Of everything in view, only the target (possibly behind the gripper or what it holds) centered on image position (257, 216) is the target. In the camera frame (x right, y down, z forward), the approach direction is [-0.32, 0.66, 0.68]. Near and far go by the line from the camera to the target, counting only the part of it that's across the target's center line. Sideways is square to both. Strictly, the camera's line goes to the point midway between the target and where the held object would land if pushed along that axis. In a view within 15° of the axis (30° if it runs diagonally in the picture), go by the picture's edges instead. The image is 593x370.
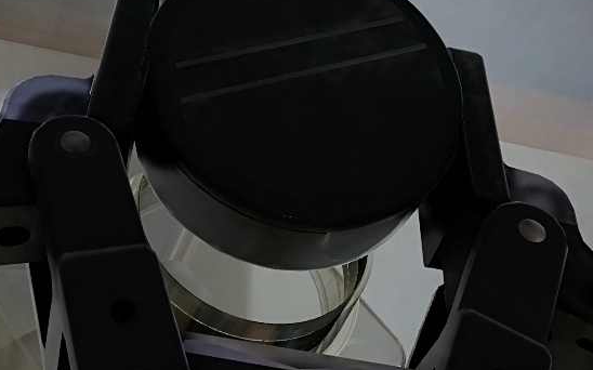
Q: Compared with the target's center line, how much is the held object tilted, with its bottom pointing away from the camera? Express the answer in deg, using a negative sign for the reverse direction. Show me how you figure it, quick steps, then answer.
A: If it were straight, the held object would be seen about 47° from end-on
It's seen about 34° from end-on
Its top leans 47 - 34 = 13° towards the camera, so its bottom points away from the camera
Answer: 13
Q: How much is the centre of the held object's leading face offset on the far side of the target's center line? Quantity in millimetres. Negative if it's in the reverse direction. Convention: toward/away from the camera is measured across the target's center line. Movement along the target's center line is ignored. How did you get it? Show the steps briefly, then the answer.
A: Bottom at (283, 131), target at (257, 216)
Gap along the axis ≈ 16.6 mm
Pushed straight on, it lands at (254, 187)
Its miss has a component of 24.7 px away from the camera
Scale that way ≈ 3.83 px/mm
Offset = 24.7 / 3.83 = 6.4 mm
Answer: 6.4
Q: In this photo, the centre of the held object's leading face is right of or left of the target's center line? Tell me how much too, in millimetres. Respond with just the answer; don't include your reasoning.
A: left, 3.0 mm
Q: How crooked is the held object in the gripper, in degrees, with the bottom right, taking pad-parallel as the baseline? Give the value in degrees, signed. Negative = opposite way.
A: 0
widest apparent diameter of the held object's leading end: 300 px
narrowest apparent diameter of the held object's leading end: 249 px
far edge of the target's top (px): (296, 138)
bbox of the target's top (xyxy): [131, 121, 375, 330]
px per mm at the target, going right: 5.2
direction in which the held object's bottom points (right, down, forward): [-0.21, 0.52, 0.83]
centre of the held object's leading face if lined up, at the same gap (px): (286, 161)
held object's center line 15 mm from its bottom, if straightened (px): (312, 74)
